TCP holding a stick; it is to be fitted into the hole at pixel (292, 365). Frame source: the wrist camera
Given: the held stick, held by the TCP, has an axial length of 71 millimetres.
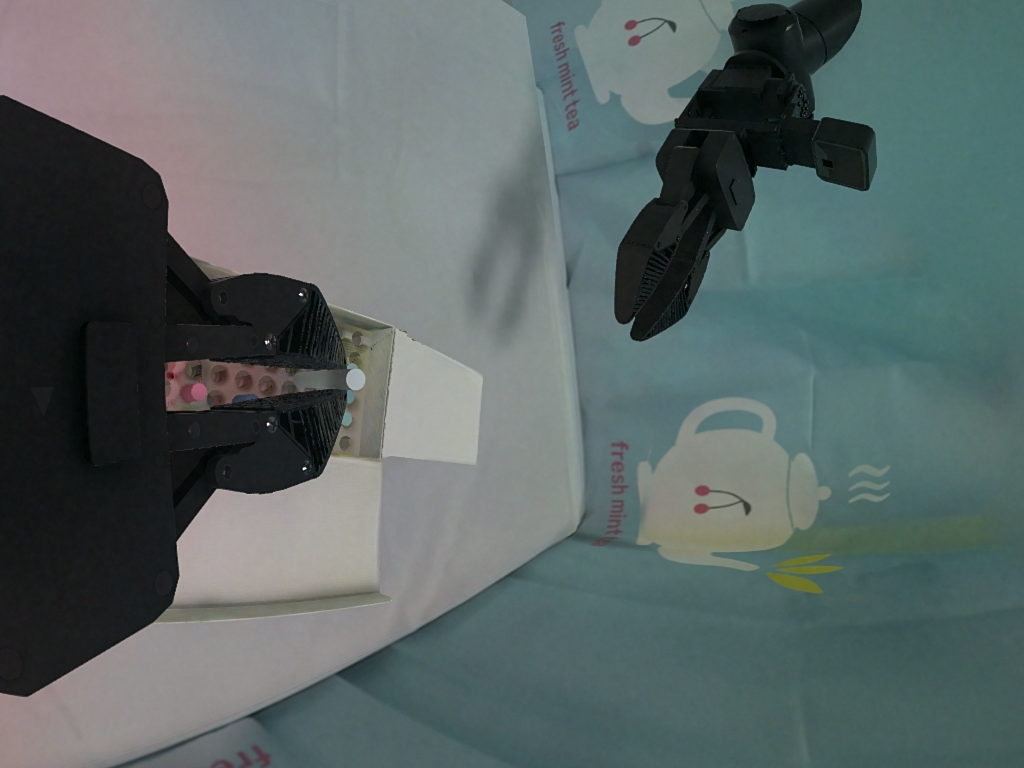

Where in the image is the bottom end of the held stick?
(299, 379)
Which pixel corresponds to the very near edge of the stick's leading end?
(292, 380)
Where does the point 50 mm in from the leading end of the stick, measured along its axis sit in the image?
(335, 379)
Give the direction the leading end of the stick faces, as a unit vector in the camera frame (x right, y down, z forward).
[-0.70, -0.01, 0.72]
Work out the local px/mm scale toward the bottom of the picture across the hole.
1.9
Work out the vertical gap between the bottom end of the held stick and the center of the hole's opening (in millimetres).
7 mm
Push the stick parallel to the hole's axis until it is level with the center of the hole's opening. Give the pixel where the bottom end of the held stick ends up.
(293, 380)
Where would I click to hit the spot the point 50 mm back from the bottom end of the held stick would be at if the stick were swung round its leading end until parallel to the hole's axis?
(352, 372)
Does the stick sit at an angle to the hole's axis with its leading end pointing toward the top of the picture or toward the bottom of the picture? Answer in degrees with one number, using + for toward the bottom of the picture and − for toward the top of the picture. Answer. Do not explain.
-2
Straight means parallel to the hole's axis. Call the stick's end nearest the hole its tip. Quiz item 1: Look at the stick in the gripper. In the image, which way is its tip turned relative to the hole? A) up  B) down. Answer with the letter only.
A
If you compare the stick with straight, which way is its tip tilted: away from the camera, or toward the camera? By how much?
Away from the camera, 10 degrees
